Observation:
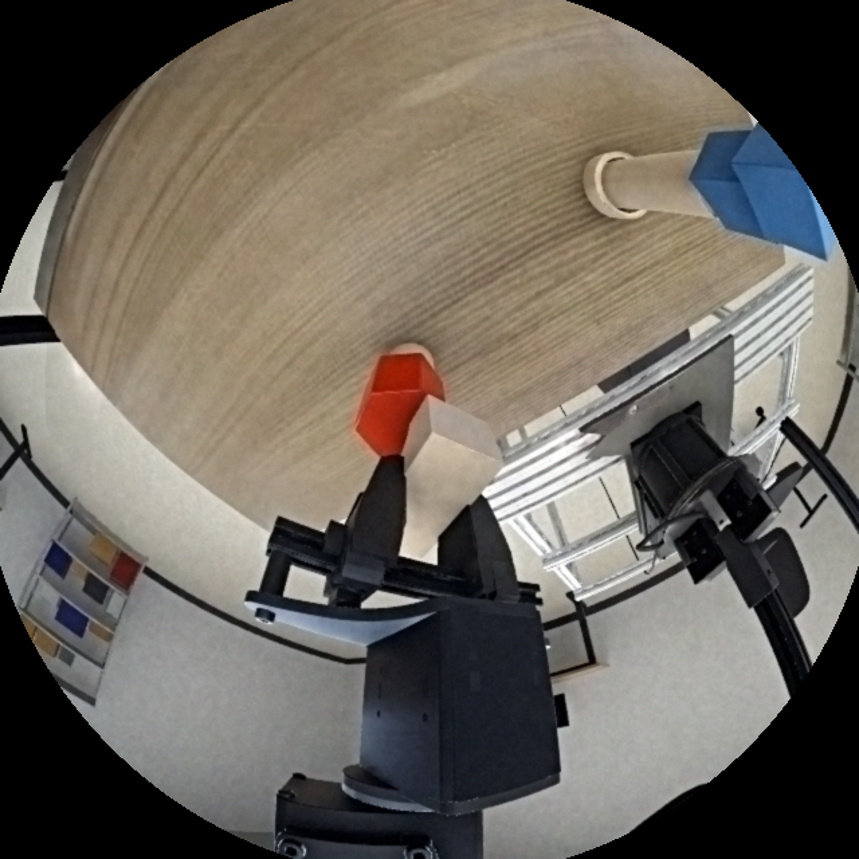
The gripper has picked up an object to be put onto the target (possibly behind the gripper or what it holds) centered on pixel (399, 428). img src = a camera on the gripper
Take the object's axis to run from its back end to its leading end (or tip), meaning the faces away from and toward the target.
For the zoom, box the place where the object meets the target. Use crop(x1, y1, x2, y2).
crop(300, 320, 520, 540)
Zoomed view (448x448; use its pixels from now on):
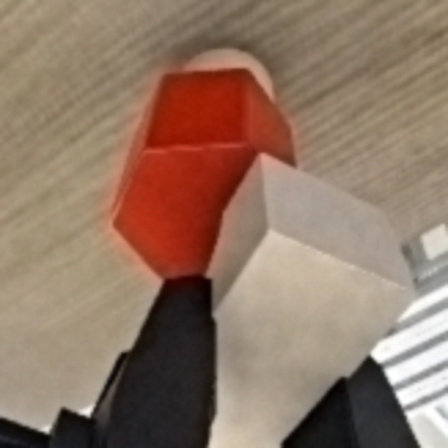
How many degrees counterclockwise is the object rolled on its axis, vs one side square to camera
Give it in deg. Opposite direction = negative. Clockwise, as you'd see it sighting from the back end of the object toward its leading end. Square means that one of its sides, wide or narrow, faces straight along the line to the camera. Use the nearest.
-30
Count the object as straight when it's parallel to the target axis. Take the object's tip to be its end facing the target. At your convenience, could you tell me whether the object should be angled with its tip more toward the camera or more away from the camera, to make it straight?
Toward
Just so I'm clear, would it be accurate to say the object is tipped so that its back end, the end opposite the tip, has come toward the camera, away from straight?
Yes
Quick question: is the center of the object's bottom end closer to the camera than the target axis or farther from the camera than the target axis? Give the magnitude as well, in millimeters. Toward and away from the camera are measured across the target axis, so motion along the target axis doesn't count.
10.1 mm farther
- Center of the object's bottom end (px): (250, 292)
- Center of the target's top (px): (202, 221)
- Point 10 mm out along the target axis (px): (200, 250)
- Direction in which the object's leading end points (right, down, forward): [-0.05, -0.54, 0.84]
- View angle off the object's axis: 39°
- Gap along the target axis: 11.9 mm
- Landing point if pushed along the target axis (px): (250, 257)
